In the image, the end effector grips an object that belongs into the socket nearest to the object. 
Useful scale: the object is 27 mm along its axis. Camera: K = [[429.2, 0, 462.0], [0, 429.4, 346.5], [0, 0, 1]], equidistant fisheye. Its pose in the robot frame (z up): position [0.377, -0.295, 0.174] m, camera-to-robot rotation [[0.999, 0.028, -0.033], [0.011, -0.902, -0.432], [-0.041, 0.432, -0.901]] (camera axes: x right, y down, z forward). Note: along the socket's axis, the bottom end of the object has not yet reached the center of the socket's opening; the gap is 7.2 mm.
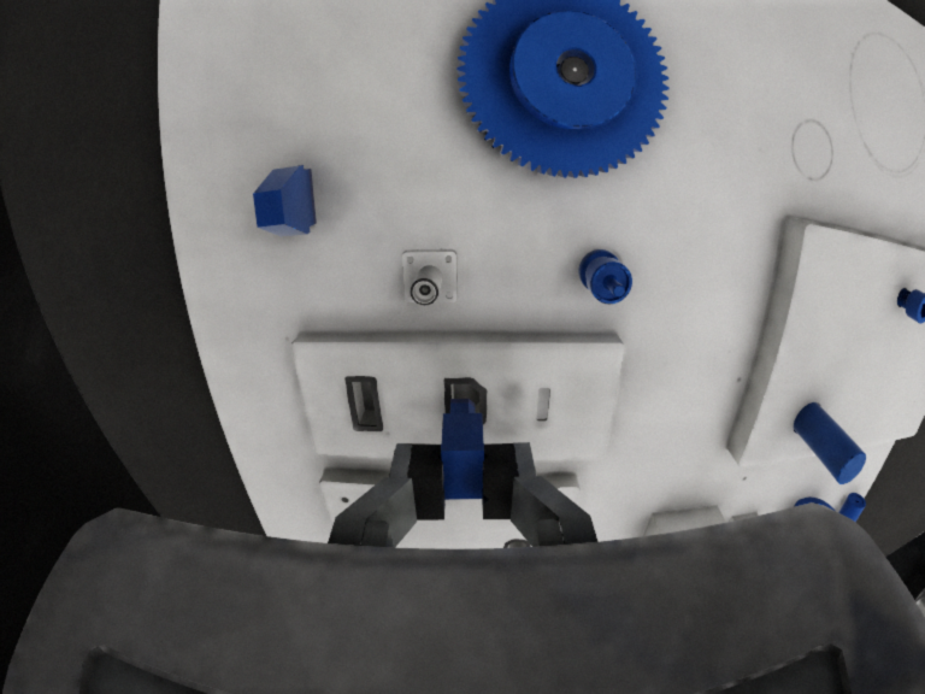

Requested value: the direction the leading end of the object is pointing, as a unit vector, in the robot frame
[-0.04, 0.07, -1.00]
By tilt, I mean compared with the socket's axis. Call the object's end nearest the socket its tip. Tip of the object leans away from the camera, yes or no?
No
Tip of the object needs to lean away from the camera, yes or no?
Yes
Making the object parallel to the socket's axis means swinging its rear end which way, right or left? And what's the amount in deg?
left, 3°
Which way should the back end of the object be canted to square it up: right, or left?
It should be canted left.
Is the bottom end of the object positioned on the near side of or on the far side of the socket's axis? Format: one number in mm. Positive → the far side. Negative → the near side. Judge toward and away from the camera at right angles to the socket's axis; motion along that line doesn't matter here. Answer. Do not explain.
0.2
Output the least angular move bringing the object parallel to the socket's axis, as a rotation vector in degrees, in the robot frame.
[-4, -2, 0]
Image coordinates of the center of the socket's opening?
[465, 406]
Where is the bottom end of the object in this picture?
[463, 418]
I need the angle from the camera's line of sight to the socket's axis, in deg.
34°
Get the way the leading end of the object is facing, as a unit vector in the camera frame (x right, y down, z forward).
[0.00, -0.50, 0.87]
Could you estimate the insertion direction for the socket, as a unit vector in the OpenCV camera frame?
[0.04, -0.43, 0.90]
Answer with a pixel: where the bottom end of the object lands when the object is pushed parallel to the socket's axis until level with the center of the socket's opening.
[464, 406]
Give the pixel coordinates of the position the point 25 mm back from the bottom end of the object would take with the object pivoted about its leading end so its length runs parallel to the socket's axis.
[459, 467]
